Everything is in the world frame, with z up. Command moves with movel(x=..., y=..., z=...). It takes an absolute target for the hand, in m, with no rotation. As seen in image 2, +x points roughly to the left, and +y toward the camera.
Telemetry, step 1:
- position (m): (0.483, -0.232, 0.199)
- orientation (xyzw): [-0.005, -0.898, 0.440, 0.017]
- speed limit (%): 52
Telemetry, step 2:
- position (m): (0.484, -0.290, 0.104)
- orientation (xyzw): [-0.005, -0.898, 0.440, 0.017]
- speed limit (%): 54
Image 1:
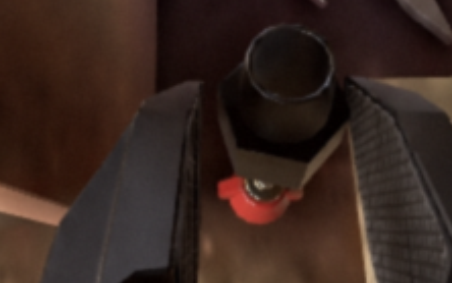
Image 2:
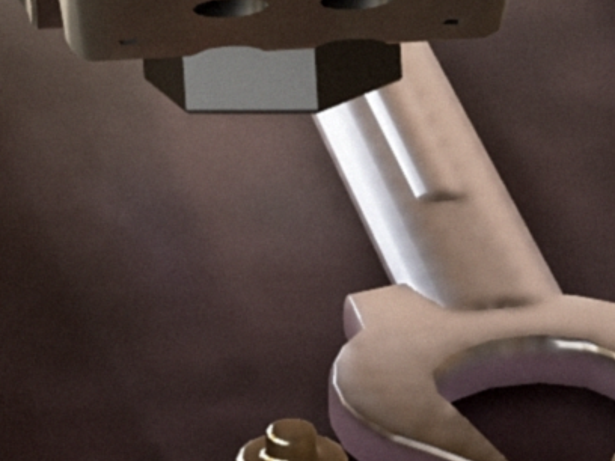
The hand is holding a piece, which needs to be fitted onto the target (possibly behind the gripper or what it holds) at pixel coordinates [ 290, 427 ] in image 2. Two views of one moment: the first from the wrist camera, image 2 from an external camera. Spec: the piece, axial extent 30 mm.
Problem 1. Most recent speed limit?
54%

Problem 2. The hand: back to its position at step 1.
movel(x=0.483, y=-0.232, z=0.199)

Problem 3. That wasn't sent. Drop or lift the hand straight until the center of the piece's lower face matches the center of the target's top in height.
movel(x=0.484, y=-0.290, z=0.068)
